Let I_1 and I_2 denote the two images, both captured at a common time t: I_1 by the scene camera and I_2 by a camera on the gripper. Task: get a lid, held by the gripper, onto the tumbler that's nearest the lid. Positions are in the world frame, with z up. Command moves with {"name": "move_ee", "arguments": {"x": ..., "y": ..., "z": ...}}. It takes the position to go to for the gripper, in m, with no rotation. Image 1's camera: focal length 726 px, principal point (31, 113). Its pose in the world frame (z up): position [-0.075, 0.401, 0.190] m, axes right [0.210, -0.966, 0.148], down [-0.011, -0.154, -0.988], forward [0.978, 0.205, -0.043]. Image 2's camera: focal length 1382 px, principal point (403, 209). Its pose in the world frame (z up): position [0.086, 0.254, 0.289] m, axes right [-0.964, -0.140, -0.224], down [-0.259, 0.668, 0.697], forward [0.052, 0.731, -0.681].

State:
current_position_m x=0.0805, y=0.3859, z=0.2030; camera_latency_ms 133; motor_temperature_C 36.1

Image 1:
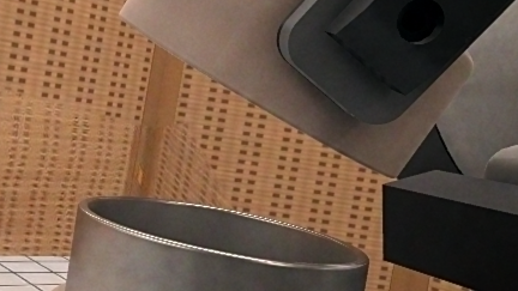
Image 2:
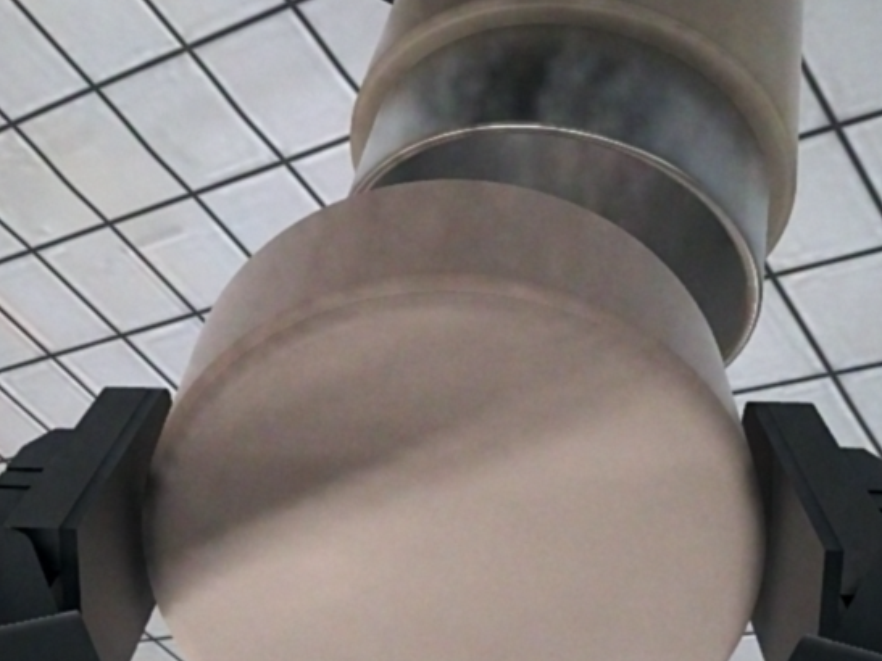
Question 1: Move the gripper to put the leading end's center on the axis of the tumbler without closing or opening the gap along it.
{"name": "move_ee", "arguments": {"x": 0.0737, "y": 0.3886, "z": 0.2030}}
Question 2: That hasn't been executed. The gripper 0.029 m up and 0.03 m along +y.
{"name": "move_ee", "arguments": {"x": 0.0805, "y": 0.4159, "z": 0.2320}}
